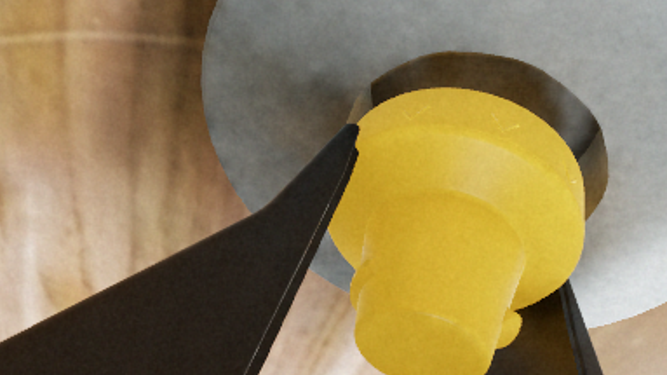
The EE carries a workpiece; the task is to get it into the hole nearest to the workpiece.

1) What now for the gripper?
Shift the workpiece 0.13 cm right and 0.38 cm toward the camera. Then slide it straight in.
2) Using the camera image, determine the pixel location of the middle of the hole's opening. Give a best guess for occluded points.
(470, 169)
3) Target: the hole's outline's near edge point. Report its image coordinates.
(495, 53)
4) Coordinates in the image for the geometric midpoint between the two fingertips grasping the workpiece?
(446, 227)
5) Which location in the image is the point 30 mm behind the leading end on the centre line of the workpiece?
(421, 348)
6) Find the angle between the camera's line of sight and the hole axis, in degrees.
40.7 degrees
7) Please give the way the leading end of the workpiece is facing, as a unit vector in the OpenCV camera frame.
[0.19, -0.63, 0.75]
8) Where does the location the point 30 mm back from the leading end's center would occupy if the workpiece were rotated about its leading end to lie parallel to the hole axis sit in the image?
(423, 349)
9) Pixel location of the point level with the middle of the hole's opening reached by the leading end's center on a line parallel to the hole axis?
(459, 184)
